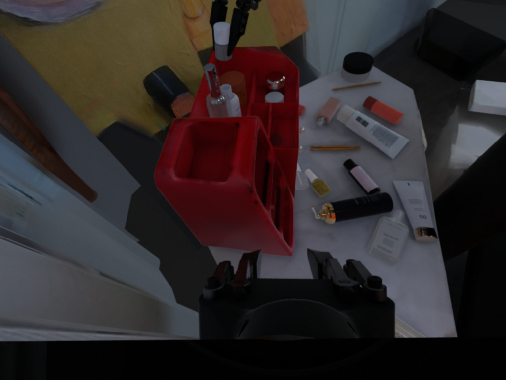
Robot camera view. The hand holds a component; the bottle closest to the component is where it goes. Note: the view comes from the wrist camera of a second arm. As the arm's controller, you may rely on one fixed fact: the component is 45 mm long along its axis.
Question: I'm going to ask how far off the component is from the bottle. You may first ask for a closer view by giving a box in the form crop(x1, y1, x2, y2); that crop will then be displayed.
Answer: crop(180, 10, 280, 110)
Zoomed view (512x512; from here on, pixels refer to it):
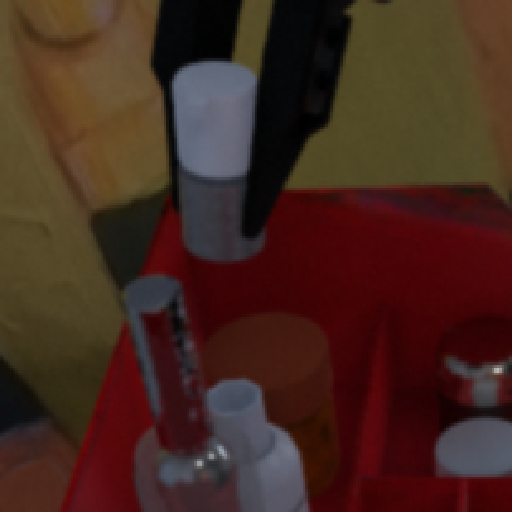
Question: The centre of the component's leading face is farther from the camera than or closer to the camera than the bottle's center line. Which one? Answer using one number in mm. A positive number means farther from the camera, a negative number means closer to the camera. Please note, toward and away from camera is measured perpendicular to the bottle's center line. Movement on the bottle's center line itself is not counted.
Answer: +0.3
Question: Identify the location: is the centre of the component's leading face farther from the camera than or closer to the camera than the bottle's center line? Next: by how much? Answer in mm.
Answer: 0.3 mm farther
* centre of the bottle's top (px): (232, 397)
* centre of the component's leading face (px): (224, 242)
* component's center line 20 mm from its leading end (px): (220, 172)
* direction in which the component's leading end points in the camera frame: [-0.04, 0.58, 0.82]
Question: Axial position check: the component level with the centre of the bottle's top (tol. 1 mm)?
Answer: no
